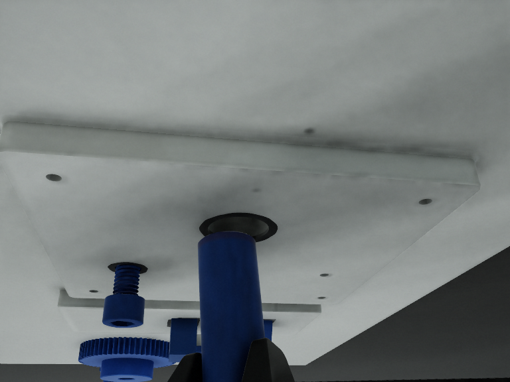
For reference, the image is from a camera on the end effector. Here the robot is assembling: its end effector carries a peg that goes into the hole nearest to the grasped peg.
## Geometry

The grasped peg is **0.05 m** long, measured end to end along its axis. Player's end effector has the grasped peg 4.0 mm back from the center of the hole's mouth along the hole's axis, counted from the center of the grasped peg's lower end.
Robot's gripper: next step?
Tilt the peg's rear end 3.3 deg left and 3.2 deg farther from the camera, pivoting on its leading end. Move the peg 3.3 mm right. Then push it straight in.
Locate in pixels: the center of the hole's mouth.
(238,229)
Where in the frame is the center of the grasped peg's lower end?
(226,242)
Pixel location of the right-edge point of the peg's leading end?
(255,241)
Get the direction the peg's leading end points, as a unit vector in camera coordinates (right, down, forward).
[-0.08, -0.86, 0.51]
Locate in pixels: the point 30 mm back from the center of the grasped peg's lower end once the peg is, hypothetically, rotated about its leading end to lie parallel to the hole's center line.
(226,355)
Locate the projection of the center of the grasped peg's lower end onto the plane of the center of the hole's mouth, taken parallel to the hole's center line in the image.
(226,229)
